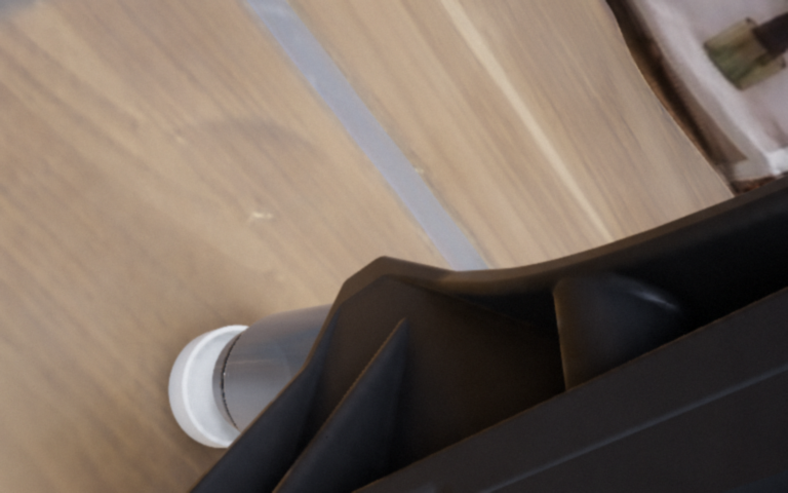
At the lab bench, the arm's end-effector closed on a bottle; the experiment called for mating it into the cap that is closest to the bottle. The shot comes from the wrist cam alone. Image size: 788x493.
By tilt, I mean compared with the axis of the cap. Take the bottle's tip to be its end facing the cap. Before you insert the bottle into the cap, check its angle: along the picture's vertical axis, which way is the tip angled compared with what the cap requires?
Up

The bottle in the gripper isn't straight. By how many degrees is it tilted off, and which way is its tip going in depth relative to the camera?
4°, tip away from the camera
